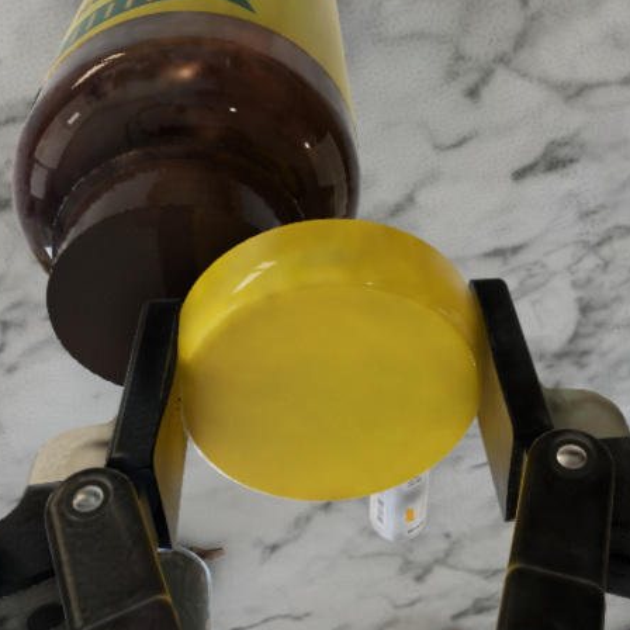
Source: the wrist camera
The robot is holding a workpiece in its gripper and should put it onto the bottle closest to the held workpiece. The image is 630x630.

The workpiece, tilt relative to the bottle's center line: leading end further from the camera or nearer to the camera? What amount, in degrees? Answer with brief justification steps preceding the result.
If it were straight, the workpiece would be seen about 44° from end-on
It's seen about 43° from end-on
Its tail end leans 44 - 43 = 1° nearer to the camera, so its leading end points further from the camera
=> Further, 1°
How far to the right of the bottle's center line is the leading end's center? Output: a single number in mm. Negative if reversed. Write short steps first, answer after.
Leading end at [329, 340], bottle at [176, 306]
Gap along the axis ≈ 12.5 mm
Pushed straight on, it lands at [325, 296]
Its miss has a component of 149.5 px to the right
Scale that way ≈ 5.1 px/mm
Offset = 149.5 / 5.1 = 29.3 mm
=> +29.3
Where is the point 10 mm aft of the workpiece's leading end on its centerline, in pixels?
[331, 380]
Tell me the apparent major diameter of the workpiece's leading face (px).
302 px
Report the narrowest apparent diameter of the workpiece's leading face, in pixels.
227 px
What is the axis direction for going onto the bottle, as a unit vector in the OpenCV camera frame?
[-0.11, -0.48, 0.87]
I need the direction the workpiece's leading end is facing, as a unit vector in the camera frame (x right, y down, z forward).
[-0.10, -0.47, 0.88]
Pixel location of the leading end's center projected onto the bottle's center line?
[169, 352]
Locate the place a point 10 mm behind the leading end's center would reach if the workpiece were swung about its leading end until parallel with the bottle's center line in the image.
[332, 380]
